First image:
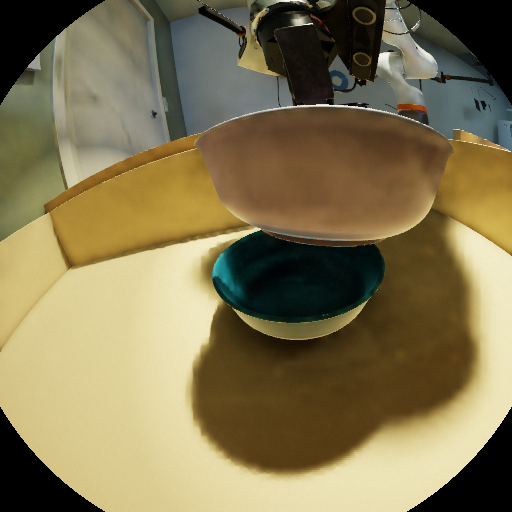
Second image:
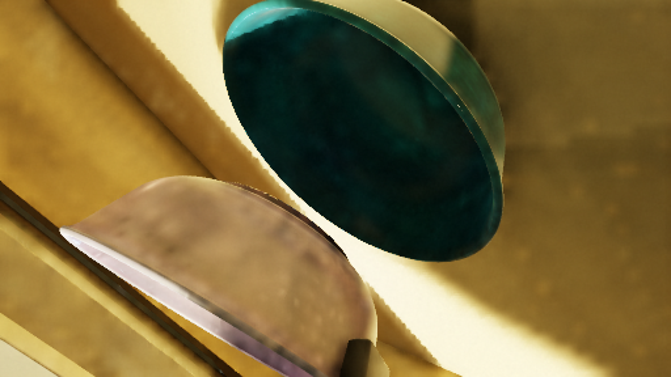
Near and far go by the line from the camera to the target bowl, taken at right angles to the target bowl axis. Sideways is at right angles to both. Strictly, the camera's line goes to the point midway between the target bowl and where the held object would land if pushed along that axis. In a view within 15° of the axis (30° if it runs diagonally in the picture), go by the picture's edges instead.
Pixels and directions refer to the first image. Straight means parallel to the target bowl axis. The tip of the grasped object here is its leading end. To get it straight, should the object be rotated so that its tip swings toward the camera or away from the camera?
Away from the camera
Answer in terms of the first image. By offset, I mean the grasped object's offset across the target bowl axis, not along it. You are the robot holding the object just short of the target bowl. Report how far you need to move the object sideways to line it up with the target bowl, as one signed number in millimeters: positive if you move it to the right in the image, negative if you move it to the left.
-16.6 mm
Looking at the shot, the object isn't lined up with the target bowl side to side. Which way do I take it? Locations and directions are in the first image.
Left
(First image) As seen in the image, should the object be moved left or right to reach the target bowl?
Left
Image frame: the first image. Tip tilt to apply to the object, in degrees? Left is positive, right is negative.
-5°
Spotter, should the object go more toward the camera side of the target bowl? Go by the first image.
No
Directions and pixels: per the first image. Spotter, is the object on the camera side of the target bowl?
Yes
